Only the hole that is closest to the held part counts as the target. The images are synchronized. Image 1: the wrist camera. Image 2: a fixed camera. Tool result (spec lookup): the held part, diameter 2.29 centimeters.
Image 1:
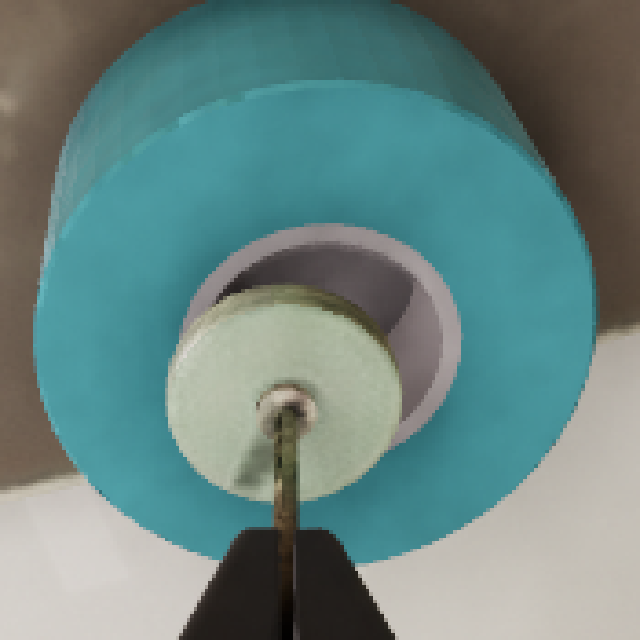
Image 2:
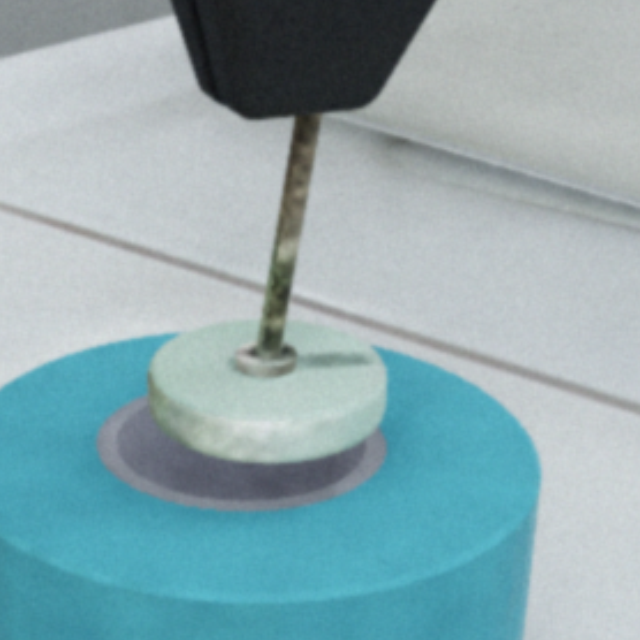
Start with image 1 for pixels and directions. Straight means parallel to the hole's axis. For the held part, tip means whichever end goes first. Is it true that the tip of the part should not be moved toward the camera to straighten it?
No

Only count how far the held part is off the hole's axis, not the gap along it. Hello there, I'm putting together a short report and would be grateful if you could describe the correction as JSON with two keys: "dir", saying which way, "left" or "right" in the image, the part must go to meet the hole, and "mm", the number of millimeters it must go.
{"dir": "right", "mm": 4.3}
